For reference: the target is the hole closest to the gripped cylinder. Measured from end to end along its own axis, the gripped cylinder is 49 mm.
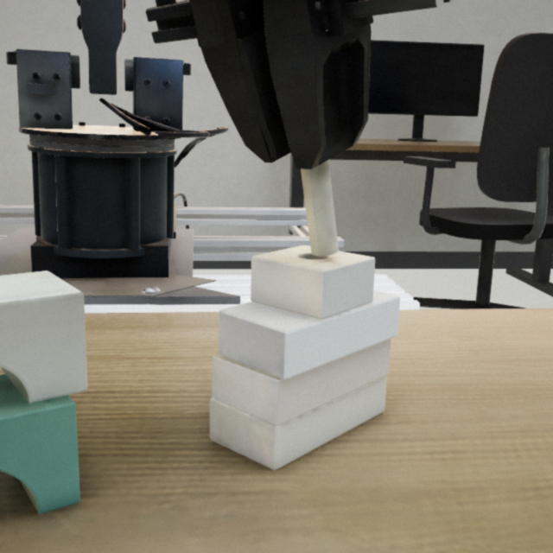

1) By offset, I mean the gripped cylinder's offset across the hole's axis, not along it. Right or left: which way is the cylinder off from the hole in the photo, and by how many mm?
Right, 3.8 mm
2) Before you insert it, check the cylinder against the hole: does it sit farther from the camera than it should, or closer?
Closer
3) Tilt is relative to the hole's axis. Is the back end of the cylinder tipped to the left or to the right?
left
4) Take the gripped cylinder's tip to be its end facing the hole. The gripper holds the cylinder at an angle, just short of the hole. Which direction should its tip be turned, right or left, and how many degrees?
Left, 9 degrees
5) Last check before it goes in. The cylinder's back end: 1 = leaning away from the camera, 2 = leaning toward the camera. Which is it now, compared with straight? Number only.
2
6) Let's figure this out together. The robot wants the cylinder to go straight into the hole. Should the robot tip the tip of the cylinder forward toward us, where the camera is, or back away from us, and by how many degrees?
Forward toward us, 9 degrees.
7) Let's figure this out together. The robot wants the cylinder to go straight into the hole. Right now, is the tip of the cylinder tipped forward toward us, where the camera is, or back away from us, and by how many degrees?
Back away from us, 9 degrees.
